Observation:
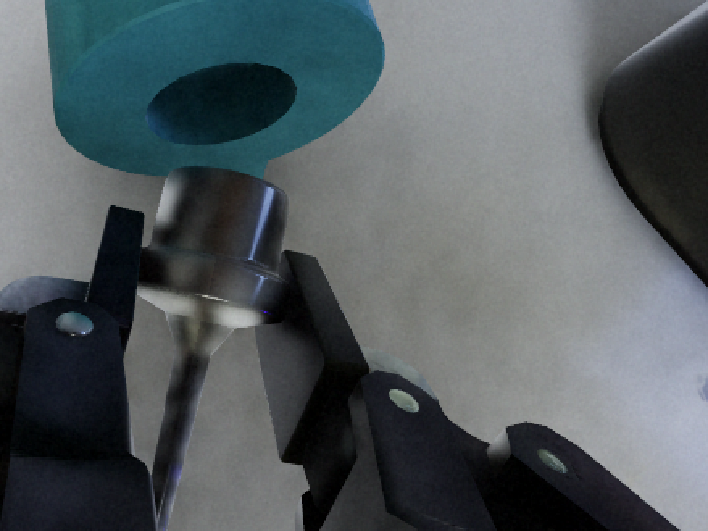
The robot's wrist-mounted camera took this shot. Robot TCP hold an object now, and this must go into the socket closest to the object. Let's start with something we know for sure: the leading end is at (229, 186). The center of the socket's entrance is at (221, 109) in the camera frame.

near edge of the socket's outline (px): (213, 65)
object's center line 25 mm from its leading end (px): (202, 308)
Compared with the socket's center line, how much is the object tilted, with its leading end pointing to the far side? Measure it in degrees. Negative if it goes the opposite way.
-4
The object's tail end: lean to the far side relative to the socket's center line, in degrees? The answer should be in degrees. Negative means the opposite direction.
4
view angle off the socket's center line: 60°
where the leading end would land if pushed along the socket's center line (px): (211, 98)
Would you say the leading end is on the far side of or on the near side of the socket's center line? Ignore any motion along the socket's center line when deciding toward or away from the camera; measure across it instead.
near side
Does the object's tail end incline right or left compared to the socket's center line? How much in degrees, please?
23° left
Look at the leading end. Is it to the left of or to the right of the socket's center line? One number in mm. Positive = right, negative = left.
-1.8
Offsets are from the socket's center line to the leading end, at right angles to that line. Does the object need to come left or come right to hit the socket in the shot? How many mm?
Right, 1.8 mm
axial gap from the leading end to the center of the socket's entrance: 21.0 mm
